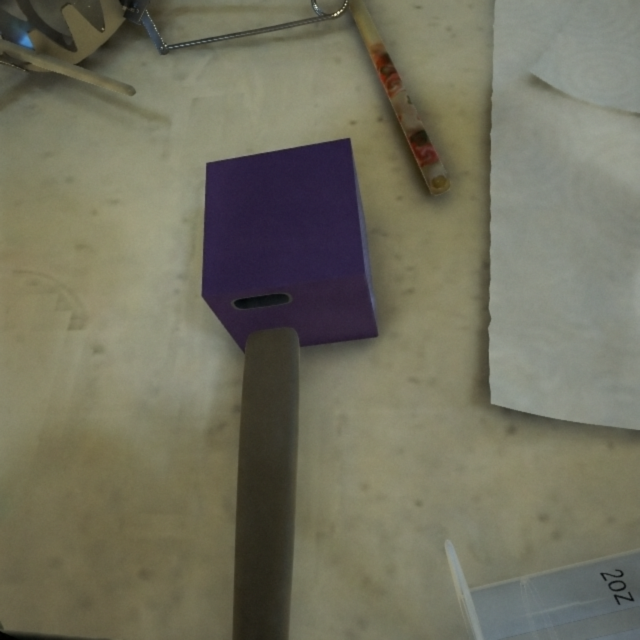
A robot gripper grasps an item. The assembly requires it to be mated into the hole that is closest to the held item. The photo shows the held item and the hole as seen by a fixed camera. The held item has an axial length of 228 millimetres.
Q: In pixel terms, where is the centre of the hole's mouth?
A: (261, 301)
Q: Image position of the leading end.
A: (273, 331)
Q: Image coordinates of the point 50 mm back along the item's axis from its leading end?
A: (265, 510)
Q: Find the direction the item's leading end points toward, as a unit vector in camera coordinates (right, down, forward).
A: [-0.02, -0.78, 0.62]
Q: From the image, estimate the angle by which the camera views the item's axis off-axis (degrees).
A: 53°
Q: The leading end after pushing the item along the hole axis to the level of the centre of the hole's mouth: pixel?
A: (272, 299)
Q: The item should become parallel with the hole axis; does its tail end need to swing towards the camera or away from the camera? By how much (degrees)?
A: away, 11°
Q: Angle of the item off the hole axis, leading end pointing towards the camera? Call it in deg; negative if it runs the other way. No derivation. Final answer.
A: -11
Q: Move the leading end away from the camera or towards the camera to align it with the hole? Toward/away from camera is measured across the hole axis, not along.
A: away
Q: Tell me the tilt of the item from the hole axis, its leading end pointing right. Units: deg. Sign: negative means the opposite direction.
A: 3
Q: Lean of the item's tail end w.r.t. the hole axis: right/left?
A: left
